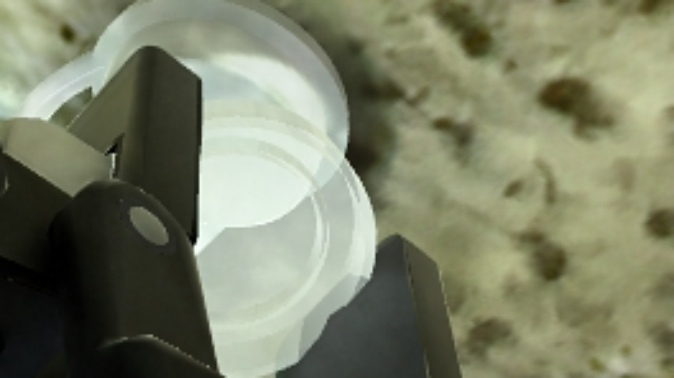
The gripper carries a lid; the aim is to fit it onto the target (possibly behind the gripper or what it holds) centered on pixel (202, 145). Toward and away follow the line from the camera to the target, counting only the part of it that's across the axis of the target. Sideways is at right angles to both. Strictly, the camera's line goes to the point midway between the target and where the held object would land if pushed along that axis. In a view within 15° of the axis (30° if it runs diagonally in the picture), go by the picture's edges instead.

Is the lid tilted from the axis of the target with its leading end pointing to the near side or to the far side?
Far side

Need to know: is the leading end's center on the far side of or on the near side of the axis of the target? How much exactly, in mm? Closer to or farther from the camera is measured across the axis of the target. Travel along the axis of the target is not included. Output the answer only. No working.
Far side, 1.3 mm

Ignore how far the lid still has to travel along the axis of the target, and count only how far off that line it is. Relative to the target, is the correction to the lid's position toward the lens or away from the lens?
Toward the lens
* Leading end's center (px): (225, 226)
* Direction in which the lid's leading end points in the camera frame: [-0.18, -0.41, 0.90]
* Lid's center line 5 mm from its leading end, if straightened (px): (214, 256)
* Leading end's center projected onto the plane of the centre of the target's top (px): (246, 172)
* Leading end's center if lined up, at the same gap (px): (179, 199)
